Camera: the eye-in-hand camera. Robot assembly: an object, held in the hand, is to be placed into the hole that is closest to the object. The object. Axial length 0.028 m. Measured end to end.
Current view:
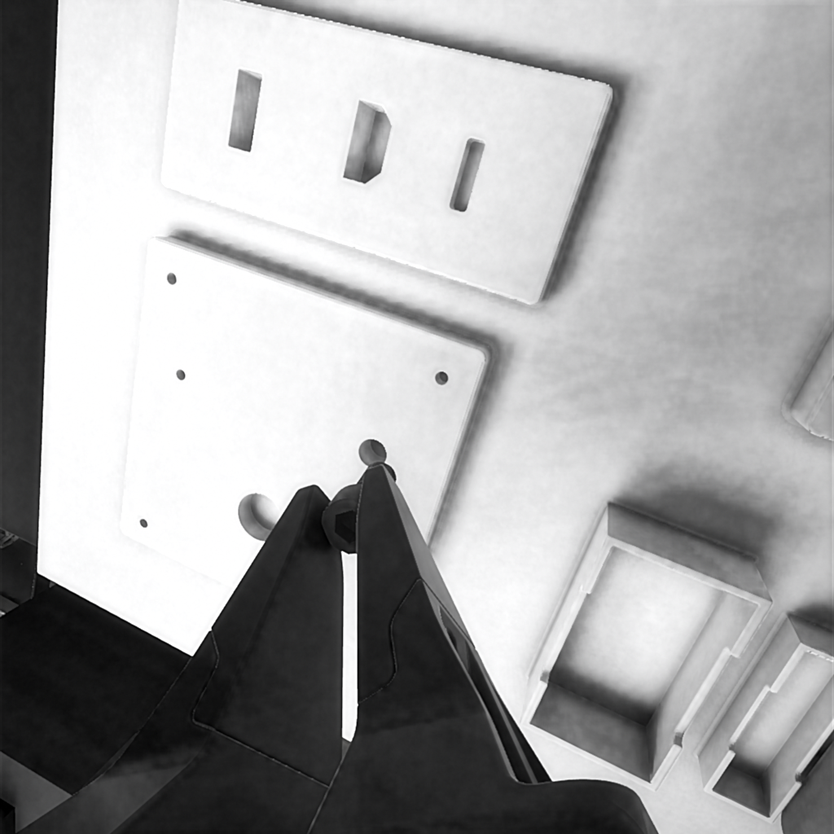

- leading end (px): [380, 476]
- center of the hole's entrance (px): [372, 453]
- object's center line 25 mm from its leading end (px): [355, 519]
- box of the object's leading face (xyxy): [364, 461, 396, 491]
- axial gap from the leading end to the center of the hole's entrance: 22.4 mm
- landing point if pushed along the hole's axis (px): [409, 448]

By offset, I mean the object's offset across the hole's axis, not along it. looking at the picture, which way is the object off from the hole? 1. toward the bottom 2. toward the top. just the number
2

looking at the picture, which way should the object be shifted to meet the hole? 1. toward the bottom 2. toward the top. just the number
1

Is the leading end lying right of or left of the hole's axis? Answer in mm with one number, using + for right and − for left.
11.7

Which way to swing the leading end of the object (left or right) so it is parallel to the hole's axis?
right

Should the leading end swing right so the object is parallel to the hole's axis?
yes

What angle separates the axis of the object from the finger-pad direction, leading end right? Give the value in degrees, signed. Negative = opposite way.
0
